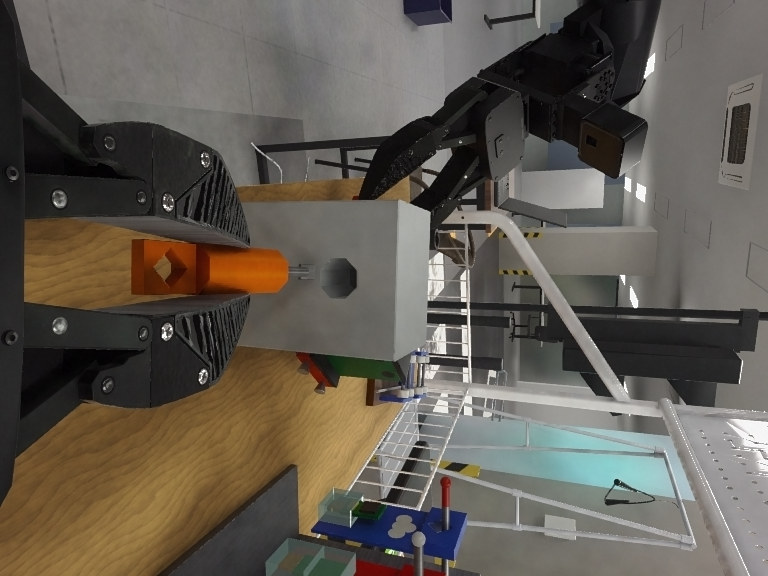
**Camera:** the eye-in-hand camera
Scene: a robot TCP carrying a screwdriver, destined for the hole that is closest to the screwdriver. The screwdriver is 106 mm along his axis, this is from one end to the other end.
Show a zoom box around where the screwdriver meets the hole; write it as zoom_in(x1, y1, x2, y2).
zoom_in(200, 150, 420, 370)
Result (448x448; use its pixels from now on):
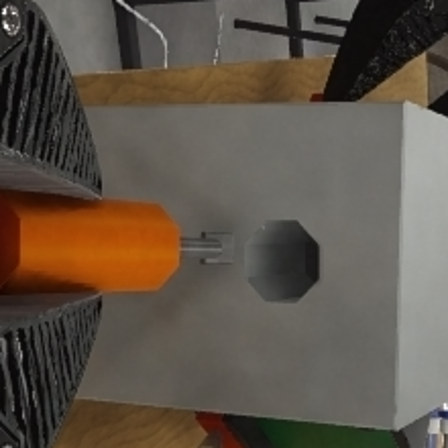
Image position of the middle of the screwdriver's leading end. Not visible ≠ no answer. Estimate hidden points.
(231, 249)
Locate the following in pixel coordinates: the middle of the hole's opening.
(281, 261)
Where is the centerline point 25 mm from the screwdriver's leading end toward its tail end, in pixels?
(173, 247)
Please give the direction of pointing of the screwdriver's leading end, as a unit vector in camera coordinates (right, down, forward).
[0.41, -0.01, 0.91]
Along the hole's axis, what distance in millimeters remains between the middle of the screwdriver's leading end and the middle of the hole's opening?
5.2 mm
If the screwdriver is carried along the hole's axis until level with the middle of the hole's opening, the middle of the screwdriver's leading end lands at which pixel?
(241, 248)
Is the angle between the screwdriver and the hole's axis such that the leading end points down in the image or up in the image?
down
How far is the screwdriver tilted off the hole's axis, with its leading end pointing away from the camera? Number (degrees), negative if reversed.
-4
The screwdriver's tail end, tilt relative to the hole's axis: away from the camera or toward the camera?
away
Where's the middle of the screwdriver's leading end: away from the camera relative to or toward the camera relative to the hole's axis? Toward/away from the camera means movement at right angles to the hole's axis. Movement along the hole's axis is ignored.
away
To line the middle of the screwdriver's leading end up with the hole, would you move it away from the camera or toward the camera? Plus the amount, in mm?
11.3 mm toward
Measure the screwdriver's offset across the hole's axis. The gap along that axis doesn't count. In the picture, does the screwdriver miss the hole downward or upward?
It misses upward in the picture.
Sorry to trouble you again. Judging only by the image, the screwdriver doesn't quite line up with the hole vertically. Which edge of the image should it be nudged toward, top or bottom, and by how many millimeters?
Bottom, 3.7 mm
